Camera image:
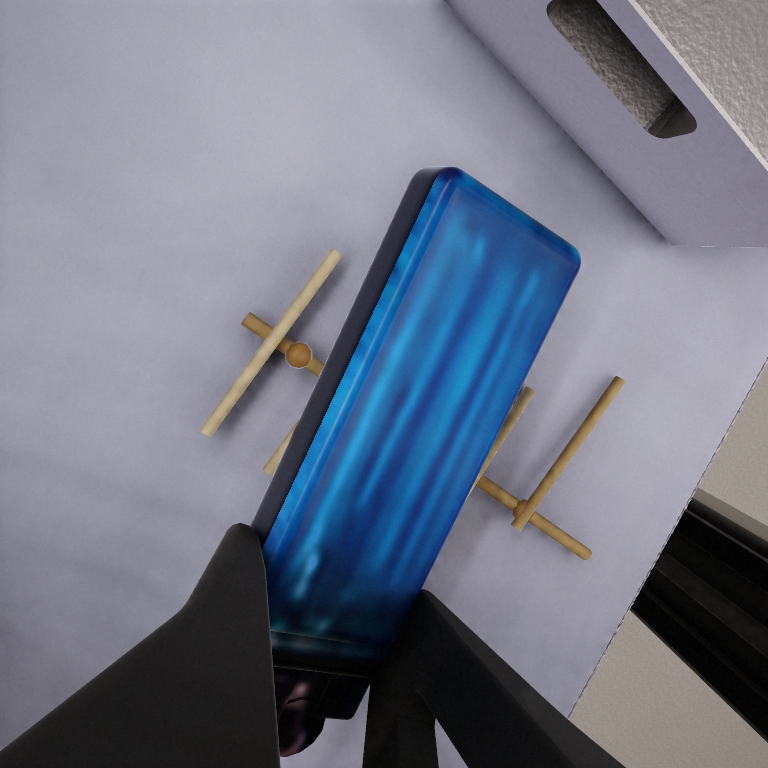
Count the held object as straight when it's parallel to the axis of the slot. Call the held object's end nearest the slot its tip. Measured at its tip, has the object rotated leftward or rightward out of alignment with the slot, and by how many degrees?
Leftward, 14°

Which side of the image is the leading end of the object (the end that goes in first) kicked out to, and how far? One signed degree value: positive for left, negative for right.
14°

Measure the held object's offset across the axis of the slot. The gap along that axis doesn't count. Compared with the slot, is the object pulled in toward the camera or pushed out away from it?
Pulled in

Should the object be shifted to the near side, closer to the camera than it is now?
No

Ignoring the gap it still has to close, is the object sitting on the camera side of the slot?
Yes

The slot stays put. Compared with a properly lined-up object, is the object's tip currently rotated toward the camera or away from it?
The tip is rotated 2° toward the camera.
